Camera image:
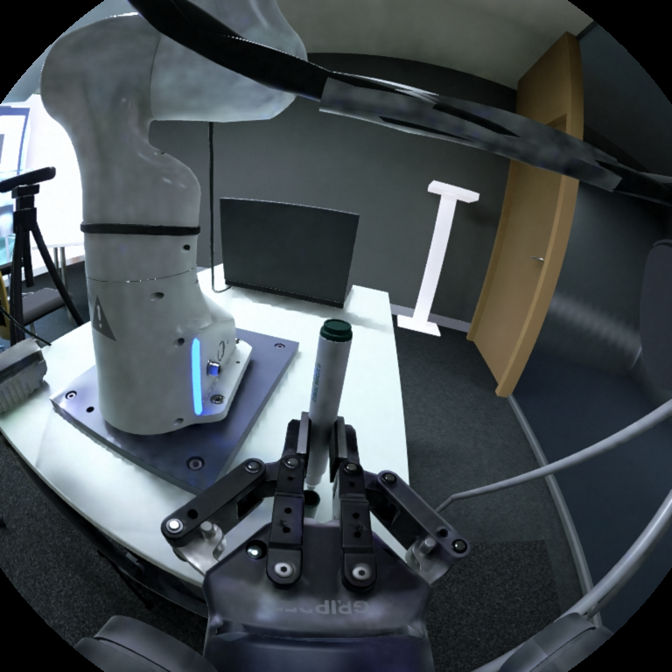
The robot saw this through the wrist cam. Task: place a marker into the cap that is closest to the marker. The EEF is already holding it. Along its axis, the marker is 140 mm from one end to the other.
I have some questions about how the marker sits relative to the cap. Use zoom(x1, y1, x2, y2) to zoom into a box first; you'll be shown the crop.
zoom(270, 440, 370, 540)
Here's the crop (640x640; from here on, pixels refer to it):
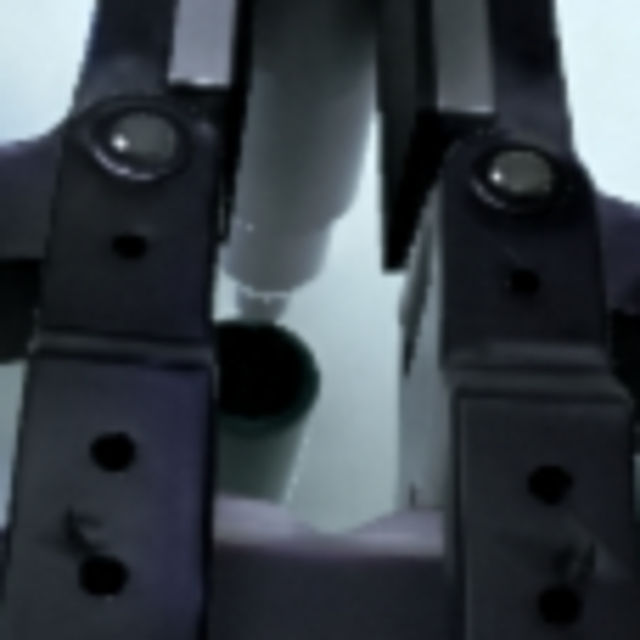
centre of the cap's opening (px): (249, 372)
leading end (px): (258, 317)
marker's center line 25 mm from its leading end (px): (277, 199)
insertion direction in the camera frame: [-0.16, 0.90, 0.41]
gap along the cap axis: 3.5 mm
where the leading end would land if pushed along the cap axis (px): (255, 332)
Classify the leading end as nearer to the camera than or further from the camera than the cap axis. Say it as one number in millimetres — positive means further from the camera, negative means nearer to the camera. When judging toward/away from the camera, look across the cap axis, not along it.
6.1
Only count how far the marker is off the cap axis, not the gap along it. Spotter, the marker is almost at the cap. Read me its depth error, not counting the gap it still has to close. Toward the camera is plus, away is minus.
-6.1 mm
